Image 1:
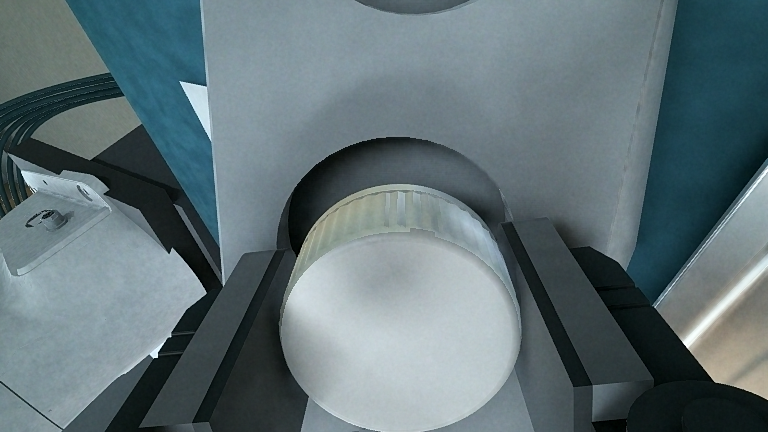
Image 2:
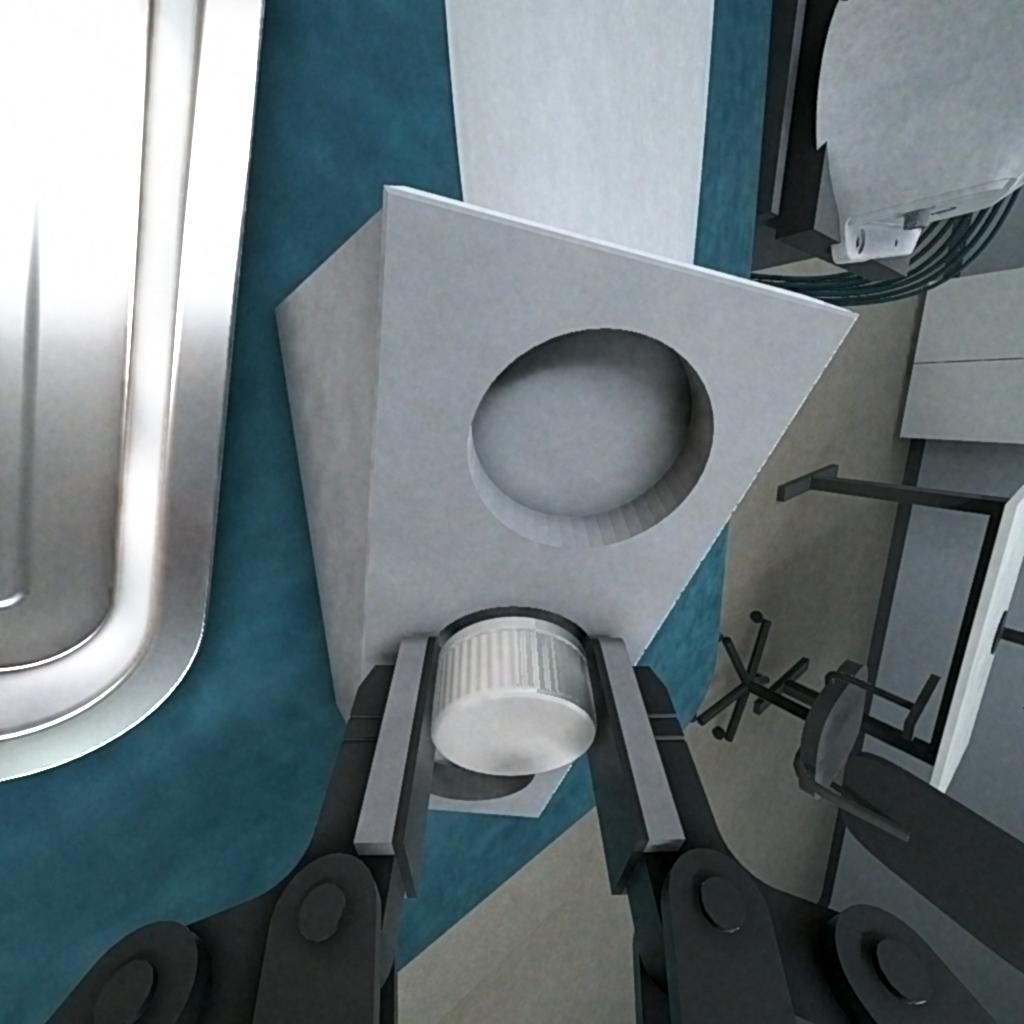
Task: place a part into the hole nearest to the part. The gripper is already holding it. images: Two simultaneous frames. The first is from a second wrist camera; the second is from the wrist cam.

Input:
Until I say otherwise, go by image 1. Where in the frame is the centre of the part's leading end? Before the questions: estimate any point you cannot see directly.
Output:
(399, 281)

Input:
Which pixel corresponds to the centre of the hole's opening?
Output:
(396, 254)

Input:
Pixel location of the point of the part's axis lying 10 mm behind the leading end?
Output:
(399, 316)

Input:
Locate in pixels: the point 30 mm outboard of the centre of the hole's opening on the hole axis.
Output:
(396, 377)

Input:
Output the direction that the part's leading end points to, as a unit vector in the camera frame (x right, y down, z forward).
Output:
[0.03, -0.37, 0.93]

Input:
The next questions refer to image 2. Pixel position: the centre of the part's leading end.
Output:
(512, 665)

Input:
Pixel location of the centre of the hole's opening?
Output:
(512, 663)

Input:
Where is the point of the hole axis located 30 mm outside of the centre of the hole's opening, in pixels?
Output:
(514, 811)

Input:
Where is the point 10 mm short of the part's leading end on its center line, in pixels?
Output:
(513, 708)

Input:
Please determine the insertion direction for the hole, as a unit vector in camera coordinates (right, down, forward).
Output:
[-0.01, -0.59, 0.81]

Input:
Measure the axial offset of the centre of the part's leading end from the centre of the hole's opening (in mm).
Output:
2.8

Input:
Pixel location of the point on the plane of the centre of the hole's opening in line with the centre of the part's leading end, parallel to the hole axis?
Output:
(511, 654)

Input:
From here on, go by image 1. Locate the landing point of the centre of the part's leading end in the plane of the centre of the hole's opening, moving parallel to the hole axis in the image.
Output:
(399, 273)

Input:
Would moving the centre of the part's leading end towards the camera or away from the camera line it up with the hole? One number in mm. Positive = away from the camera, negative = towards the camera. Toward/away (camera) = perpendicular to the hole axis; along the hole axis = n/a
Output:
-3.3

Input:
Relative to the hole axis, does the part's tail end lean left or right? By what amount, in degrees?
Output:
1° left
